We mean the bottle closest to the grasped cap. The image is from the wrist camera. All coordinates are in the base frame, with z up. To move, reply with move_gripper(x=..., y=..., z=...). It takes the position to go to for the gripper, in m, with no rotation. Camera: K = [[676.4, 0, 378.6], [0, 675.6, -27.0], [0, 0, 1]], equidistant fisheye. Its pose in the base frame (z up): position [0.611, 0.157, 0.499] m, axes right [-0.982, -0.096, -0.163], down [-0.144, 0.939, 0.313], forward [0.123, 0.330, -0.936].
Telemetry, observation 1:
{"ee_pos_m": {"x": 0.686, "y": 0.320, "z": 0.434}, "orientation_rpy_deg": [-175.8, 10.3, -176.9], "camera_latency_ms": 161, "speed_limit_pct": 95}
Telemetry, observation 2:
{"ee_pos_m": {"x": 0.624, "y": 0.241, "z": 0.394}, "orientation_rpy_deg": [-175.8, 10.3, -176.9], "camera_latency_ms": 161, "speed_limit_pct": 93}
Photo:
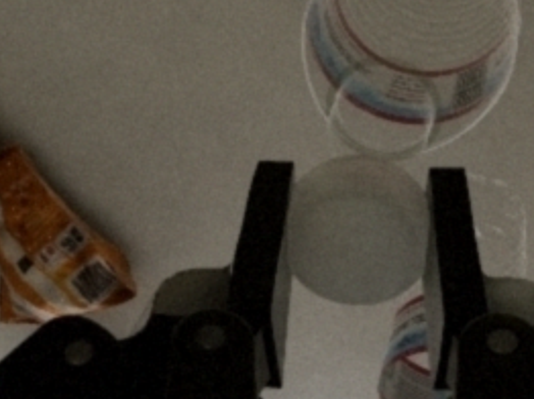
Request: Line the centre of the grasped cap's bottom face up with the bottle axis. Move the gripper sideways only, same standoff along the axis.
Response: move_gripper(x=0.625, y=0.235, z=0.394)
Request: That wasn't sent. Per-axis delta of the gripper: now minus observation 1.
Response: {"x": -0.062, "y": -0.079, "z": -0.040}
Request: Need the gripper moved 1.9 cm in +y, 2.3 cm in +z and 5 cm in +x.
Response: move_gripper(x=0.674, y=0.260, z=0.417)
